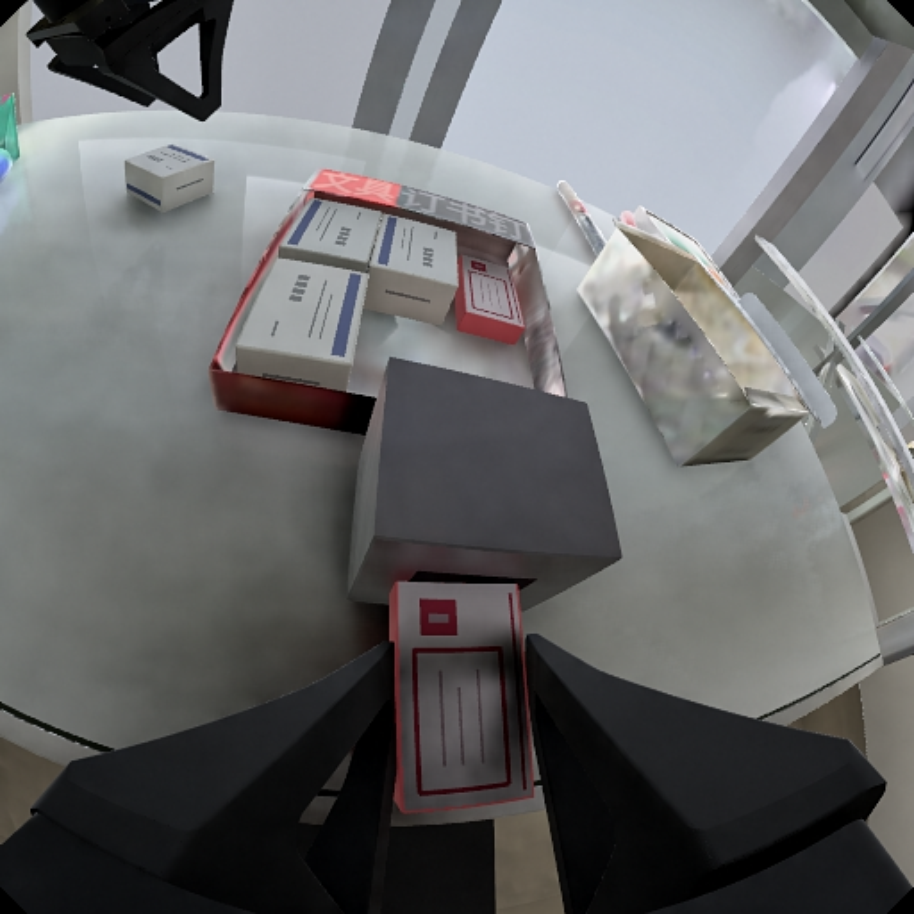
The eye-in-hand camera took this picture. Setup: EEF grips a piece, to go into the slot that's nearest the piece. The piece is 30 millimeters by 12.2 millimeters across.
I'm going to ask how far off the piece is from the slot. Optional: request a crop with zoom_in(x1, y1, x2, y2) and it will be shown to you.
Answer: zoom_in(290, 510, 650, 870)
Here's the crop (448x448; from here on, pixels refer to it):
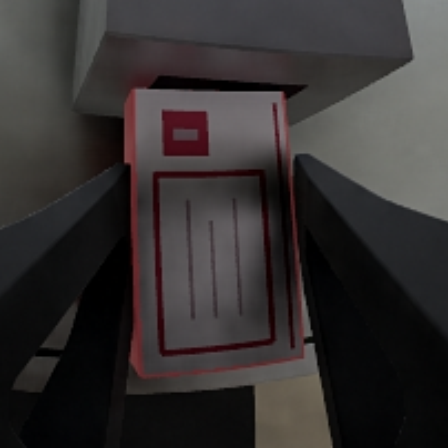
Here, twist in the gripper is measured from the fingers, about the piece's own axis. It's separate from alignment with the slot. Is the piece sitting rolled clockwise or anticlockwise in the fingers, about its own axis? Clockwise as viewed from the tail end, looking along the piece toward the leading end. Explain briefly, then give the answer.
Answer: Across its leading end, its midline runs from (127, 95) to (273, 98)
Square in the fingers, that would run from (128, 101) to (278, 92)
So it's rolled about 18° clockwise
So: Clockwise
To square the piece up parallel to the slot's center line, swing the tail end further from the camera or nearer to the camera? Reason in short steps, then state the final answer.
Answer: If it were straight, the piece would be seen about 74° from end-on
It's seen about 77° from end-on
Its tail end leans 77 - 74 = 3° further from the camera, so its leading end points nearer to the camera
So: Nearer
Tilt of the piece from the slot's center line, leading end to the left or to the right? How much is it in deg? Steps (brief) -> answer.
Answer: Leading end at (203, 98)
50 mm back along its center line: (215, 349)
If it were straight, that would be at (210, 351)
The difference has a component of 5.2 px to the right
At about 5.55 px/mm, that's 5.2 / 5.55 = 0.9 mm
Its tail end leans asin(0.9 / 50) = 1° that way, so its leading end points to the left
So: 1° left
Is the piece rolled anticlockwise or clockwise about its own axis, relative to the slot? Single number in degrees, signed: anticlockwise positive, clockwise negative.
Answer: +4
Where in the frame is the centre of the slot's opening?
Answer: (226, 91)
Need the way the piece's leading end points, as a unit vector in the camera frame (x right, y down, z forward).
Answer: [-0.05, -0.86, 0.51]
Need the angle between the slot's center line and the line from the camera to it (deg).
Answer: 74
